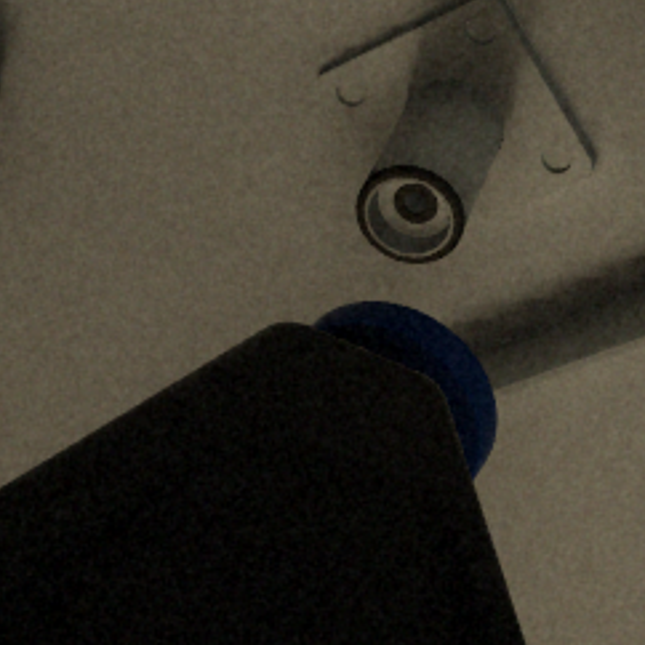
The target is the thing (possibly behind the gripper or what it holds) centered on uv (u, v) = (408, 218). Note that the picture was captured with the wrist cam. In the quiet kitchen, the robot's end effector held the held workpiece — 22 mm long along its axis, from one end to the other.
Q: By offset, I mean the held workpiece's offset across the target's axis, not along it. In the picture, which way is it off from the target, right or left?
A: right
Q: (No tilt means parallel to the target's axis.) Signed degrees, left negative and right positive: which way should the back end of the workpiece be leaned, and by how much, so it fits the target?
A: +9.6°
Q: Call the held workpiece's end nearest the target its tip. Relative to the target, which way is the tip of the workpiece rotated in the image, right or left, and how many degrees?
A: Right, 9.6 degrees
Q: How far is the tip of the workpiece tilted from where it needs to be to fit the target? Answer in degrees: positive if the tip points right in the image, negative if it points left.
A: +9.6°
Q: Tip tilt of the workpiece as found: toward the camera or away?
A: As found, the tip is tilted 3.1° away from the camera.
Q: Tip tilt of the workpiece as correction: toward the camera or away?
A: As correction, the tip should be tilted 3.1° toward the camera.
